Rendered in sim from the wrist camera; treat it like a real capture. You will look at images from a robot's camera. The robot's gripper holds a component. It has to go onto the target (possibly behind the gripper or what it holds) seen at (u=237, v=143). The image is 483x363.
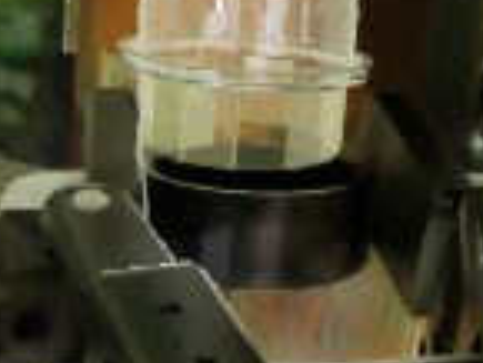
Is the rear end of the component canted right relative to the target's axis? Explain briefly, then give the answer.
Leading end at [256, 165]
10 mm back along its center line: [253, 224]
If it were straight, that would be at [250, 223]
The difference has a component of 3.1 px right
At about 6.03 px/mm, that's 3.1 / 6.03 = 0.5 mm
Its rear end leans asin(0.5 / 10) = 3° that way, so its leading end points left
=> yes
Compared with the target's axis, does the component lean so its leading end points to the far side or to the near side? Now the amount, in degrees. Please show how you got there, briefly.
Leading end at [256, 165]
10 mm back along its center line: [253, 224]
If it were straight, that would be at [250, 223]
The difference has a component of 0.9 px to the near side
At about 1.93 px/mm, that's 0.9 / 1.93 = 0.5 mm
Its rear end leans asin(0.5 / 10) = 3° that way, so its leading end points to the far side
=> far side, 3°
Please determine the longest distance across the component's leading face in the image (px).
234 px
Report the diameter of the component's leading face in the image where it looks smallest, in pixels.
52 px
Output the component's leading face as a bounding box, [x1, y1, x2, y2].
[138, 142, 373, 194]
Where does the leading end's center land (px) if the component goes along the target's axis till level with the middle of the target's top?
[258, 144]
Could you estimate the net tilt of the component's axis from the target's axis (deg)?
4°
